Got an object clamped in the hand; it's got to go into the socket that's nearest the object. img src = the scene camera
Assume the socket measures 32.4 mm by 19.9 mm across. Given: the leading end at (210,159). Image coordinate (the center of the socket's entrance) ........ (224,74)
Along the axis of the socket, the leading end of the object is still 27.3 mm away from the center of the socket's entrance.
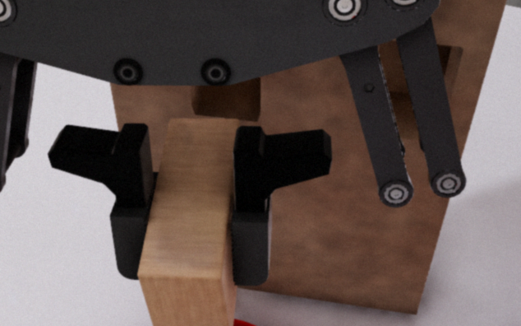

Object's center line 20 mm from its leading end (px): (201,222)
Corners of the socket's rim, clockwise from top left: (184,21), (261,28), (260,122), (192,114)
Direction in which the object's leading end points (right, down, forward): [0.10, -0.74, 0.66]
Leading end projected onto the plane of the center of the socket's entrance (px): (230,89)
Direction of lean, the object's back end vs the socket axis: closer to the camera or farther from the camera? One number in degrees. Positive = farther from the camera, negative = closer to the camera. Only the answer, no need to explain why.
1
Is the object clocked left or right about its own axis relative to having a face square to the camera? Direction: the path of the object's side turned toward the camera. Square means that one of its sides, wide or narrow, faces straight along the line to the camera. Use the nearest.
Left
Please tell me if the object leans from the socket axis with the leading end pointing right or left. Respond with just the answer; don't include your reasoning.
Left
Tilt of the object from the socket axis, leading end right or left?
Left
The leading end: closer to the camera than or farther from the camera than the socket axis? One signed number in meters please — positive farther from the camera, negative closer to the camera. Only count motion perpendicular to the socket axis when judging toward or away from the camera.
0.004
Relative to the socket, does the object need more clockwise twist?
Yes.
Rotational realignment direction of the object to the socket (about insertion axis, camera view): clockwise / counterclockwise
clockwise
